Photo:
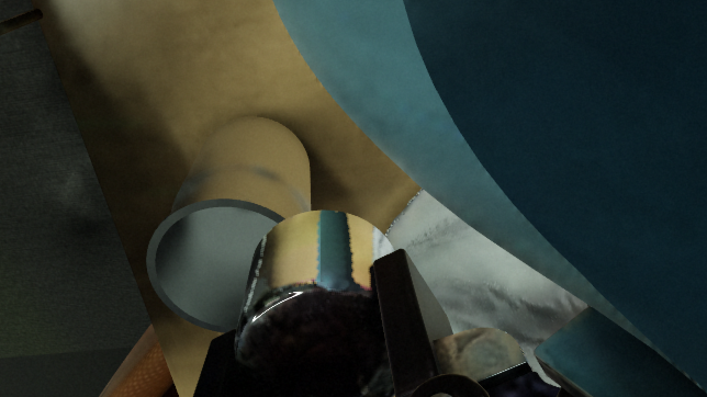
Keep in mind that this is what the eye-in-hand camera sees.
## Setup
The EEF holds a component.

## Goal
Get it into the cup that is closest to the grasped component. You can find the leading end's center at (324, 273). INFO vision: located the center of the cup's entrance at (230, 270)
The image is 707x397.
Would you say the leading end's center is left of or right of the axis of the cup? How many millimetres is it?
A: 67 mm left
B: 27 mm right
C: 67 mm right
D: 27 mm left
B
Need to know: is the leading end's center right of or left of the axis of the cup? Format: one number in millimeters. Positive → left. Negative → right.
-27
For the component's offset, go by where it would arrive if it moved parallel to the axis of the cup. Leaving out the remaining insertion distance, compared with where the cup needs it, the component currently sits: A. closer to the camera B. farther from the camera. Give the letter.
A
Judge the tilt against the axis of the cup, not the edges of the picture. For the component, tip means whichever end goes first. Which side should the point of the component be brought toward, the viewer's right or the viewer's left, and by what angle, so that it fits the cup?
The viewer's left, 2°
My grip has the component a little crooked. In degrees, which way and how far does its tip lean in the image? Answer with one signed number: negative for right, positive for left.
-2°
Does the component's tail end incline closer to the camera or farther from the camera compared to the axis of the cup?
closer
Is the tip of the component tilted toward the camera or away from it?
away
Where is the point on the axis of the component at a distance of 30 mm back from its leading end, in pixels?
(322, 360)
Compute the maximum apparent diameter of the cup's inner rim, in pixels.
151 px
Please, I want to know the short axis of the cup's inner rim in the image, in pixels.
119 px
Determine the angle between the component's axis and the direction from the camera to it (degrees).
36°
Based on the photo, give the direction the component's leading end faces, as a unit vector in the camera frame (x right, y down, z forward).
[0.05, -0.43, 0.90]
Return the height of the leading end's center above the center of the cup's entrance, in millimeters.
35 mm
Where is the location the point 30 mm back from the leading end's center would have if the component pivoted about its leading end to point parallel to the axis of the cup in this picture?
(327, 365)
